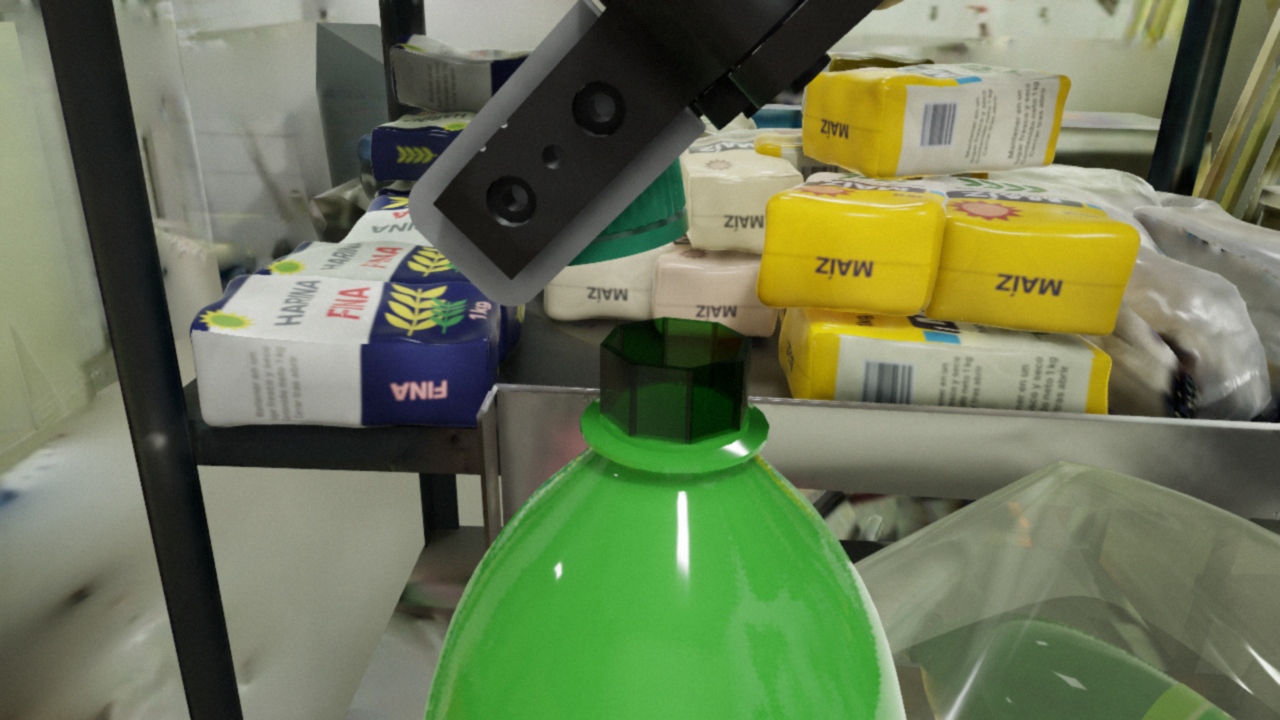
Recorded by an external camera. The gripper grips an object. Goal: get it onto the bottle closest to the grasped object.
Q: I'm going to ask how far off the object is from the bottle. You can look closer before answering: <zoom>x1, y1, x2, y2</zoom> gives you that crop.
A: <zoom>350, 90, 890, 630</zoom>
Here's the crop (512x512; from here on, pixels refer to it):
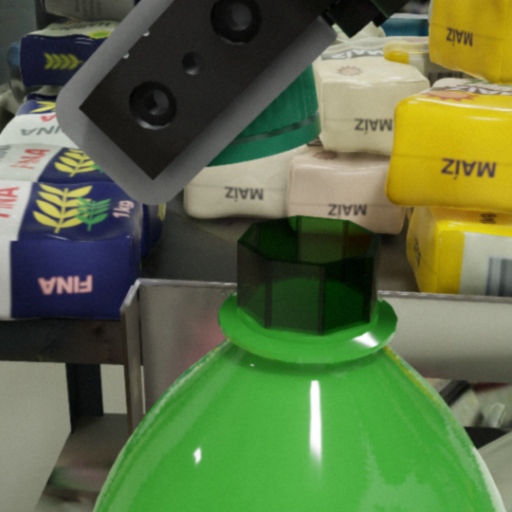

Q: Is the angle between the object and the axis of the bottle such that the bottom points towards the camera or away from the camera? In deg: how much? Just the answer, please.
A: towards, 1 deg

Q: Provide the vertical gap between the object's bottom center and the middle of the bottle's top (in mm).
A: 17 mm

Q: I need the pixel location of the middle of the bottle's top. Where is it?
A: [310, 238]

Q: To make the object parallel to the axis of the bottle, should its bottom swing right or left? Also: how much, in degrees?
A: left, 9 deg

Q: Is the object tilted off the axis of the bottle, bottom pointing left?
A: no

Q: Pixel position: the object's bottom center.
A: [229, 142]

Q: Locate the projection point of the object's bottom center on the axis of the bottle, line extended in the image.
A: [313, 144]

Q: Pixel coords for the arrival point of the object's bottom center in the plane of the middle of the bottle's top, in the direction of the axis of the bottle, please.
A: [230, 237]
